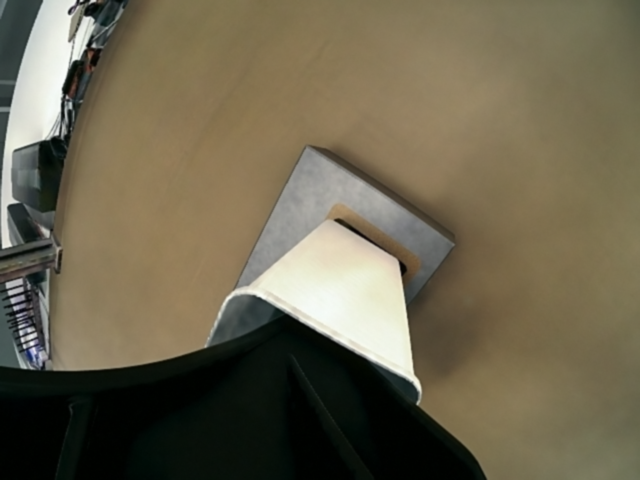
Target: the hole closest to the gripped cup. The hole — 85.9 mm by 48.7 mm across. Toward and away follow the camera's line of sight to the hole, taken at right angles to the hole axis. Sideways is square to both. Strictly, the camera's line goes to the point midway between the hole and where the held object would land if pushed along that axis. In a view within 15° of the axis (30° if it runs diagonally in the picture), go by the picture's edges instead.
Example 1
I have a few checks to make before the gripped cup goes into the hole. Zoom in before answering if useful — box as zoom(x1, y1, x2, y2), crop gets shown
zoom(230, 120, 540, 430)
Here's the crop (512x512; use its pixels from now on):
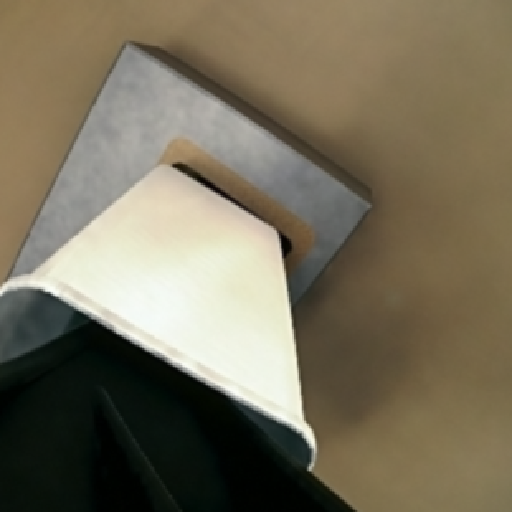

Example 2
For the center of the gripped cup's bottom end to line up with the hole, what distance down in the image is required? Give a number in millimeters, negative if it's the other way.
3

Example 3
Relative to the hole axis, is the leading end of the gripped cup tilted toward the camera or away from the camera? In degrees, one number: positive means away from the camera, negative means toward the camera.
3

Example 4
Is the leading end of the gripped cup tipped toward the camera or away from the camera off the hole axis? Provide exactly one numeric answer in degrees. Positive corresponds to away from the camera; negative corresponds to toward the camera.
3

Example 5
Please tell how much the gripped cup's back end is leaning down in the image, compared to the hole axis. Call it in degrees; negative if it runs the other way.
12

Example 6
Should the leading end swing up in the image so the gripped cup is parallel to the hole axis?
No

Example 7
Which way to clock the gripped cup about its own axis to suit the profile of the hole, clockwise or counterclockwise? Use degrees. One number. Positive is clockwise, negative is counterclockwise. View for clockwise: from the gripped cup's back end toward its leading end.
1

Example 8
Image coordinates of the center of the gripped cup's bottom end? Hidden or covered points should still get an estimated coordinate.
(159, 294)

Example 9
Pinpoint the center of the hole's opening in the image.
(169, 297)

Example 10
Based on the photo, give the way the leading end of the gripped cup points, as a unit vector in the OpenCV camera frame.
[0.22, -0.29, 0.93]

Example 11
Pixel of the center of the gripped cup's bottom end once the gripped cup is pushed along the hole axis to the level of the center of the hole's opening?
(167, 286)

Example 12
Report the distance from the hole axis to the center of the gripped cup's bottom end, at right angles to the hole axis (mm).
4 mm
